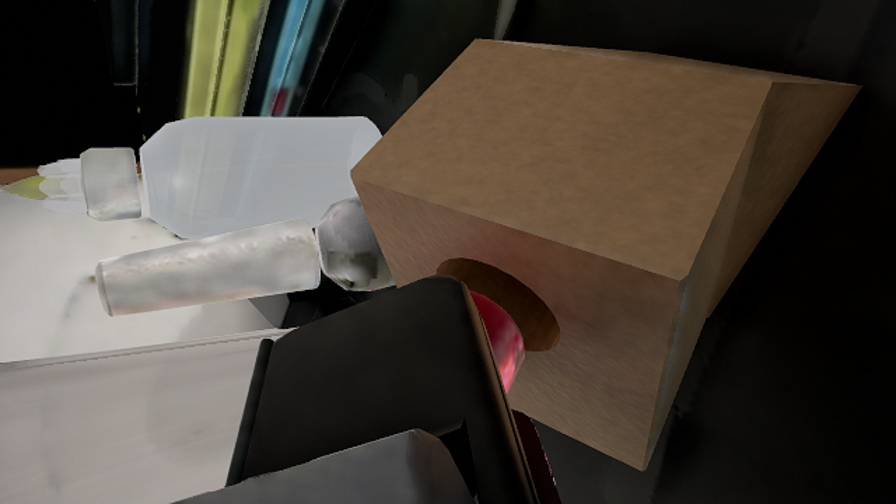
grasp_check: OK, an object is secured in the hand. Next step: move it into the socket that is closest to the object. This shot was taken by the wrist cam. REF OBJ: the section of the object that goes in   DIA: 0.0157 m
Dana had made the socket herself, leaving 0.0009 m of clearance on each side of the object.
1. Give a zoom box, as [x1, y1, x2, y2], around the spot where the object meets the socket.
[400, 200, 620, 420]
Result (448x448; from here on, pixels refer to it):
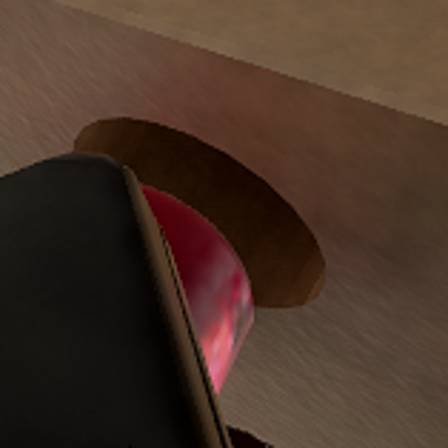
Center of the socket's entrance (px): [193, 217]
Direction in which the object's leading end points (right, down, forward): [0.53, -0.60, 0.60]
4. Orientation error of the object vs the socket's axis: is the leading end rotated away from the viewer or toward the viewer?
Away
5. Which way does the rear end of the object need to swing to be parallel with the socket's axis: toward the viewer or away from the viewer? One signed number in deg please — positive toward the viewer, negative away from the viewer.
-9
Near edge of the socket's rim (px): [233, 156]
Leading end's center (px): [163, 251]
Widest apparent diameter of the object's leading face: 226 px
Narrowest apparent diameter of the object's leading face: 122 px
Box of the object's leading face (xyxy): [68, 165, 264, 331]
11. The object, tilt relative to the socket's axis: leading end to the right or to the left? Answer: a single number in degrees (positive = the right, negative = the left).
3
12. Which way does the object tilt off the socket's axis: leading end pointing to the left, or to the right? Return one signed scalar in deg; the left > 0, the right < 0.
-3
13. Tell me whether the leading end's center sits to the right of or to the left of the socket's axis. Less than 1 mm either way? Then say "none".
none
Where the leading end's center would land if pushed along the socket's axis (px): [186, 215]
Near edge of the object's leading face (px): [199, 195]
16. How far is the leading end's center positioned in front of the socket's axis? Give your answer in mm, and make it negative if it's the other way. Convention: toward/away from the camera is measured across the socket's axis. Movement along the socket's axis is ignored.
0
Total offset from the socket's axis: 1 mm
